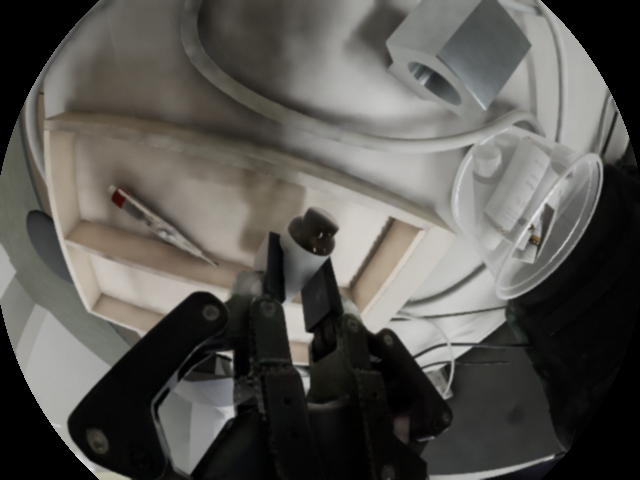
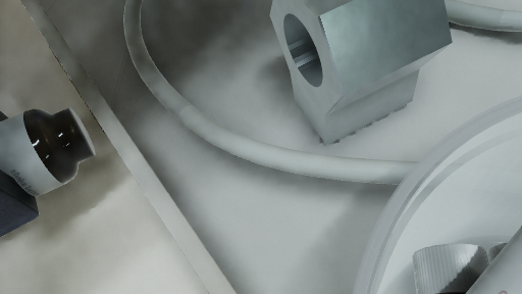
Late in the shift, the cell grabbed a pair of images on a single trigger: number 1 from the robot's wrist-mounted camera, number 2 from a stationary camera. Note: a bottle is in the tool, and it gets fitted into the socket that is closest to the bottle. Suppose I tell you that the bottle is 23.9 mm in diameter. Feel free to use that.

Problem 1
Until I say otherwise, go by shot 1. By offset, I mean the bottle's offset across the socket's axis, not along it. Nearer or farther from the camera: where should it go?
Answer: farther
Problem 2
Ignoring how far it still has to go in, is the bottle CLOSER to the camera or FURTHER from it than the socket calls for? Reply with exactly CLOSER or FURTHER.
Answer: CLOSER
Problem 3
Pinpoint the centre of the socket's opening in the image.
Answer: x=434, y=83
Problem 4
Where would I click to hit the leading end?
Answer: x=324, y=218
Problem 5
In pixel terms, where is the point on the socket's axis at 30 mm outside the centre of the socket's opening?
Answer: x=391, y=138
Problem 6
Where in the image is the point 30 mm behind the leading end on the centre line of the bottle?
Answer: x=291, y=263
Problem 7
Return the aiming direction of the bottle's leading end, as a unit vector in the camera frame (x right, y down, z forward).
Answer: [0.52, -0.70, -0.49]
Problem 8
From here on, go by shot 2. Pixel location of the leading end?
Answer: x=82, y=131
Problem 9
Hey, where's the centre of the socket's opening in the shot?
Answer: x=302, y=51
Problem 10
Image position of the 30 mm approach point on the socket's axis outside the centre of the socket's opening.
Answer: x=220, y=89
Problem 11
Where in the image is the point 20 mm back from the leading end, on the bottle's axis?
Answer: x=16, y=161
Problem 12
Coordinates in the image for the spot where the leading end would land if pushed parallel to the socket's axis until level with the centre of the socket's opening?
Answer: x=295, y=33
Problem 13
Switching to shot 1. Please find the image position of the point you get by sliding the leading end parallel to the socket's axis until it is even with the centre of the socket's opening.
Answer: x=433, y=77
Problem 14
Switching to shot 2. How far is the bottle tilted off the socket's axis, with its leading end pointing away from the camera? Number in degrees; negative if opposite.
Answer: 1
